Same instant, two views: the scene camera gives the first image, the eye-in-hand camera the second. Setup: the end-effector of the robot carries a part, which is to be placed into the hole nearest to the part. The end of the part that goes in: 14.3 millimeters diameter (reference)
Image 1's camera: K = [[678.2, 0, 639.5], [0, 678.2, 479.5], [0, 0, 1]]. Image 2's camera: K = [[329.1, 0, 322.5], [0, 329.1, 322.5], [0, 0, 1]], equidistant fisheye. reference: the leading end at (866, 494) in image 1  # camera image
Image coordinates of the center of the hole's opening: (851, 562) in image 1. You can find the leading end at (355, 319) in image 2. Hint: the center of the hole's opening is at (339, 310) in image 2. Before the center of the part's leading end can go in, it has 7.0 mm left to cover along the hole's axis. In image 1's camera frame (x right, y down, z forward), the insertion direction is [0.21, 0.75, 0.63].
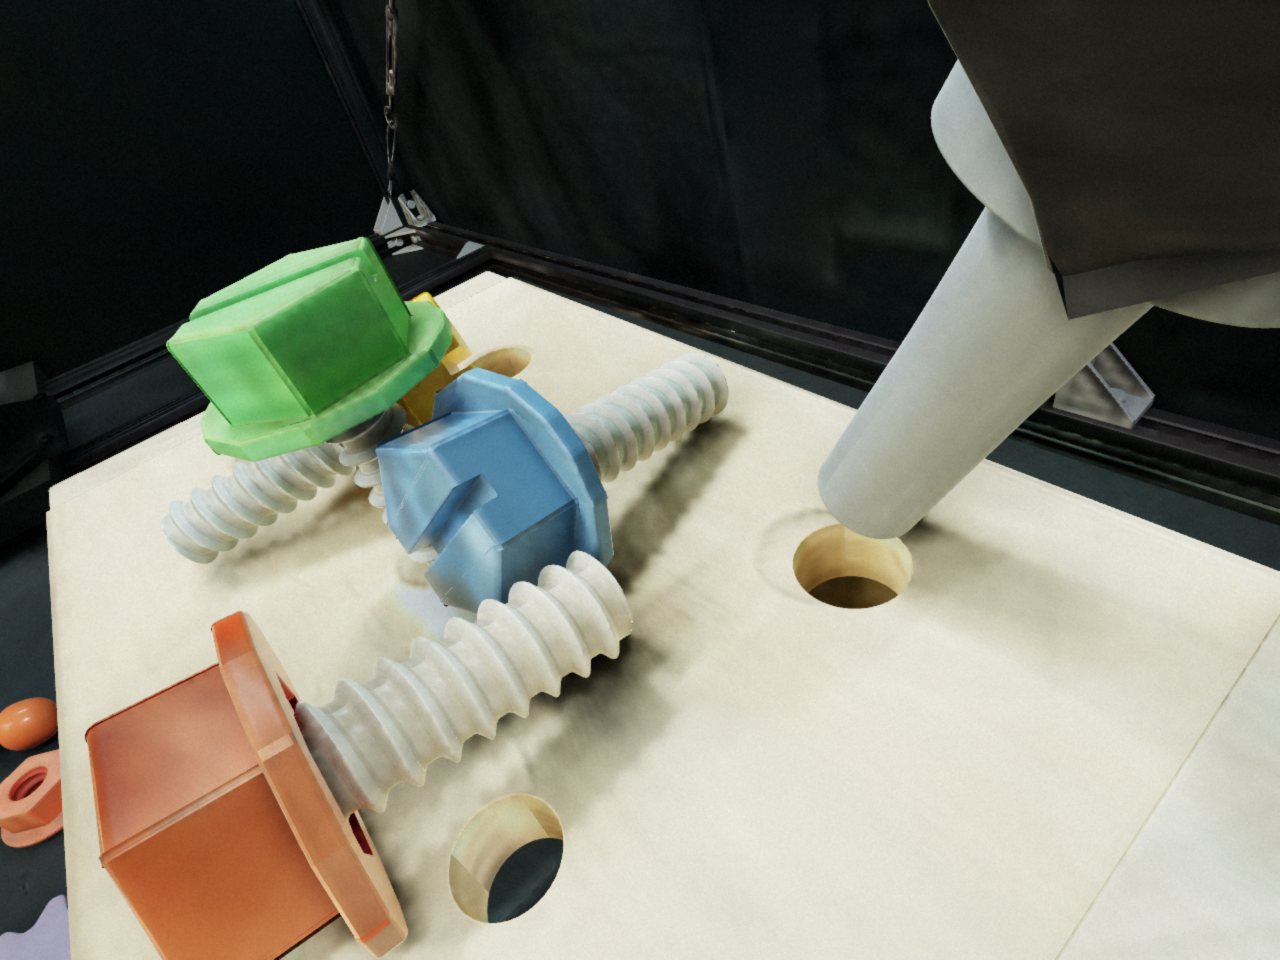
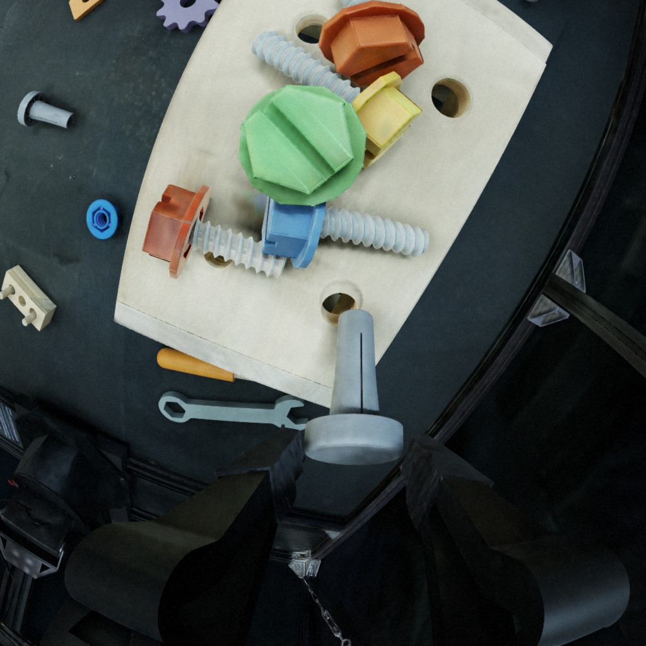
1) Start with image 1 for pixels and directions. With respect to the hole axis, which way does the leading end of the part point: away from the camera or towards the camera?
Away
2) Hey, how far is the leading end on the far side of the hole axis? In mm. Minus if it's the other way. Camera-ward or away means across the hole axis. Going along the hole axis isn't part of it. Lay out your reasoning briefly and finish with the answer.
Image 1: leading end at (866, 494), hole at (851, 562)
Image 2: leading end at (355, 319), hole at (339, 310)
Let g be the gap along the axis, d the offset away from image 1's camera, and s the offset to the right in image 1
s ≈ 2.1 mm
In image 1 it looks 9.0 mm out along the axis: 0.67 g + 0.74 d - 0.01 s = 9.0
In image 2 it looks 6.1 mm across the axis (right is positive): 1.0 d + 0.07 s = 6.1
Solving: g = 6.9 mm, d = 6.0 mm
Final answer: +6.0
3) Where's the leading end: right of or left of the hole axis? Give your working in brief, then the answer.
Leading end at (866, 494), hole at (851, 562)
Gap along the axis ≈ 7.0 mm
Pushed straight in, it lands at (866, 531)
Its miss has a component of 15.8 px right
Scale that way ≈ 7.66 px/mm
Offset = 15.8 / 7.66 = 2.1 mm
Final answer: Right
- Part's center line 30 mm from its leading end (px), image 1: (1005, 327)
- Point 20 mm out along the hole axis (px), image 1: (848, 446)
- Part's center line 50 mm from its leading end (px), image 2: (353, 442)
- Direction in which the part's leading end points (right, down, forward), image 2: [0.06, -0.82, 0.57]
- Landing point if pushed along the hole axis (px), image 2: (354, 311)
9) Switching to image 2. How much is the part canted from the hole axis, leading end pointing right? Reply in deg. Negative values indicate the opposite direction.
+9
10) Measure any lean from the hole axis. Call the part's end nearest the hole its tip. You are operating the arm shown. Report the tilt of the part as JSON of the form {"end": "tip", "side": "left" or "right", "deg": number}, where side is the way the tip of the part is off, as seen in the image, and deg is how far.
{"end": "tip", "side": "right", "deg": 9}
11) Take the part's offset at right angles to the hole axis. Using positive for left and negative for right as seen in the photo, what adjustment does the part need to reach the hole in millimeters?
+6.0 mm
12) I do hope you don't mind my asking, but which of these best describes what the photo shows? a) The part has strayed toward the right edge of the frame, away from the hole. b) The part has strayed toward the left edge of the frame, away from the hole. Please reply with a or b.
a
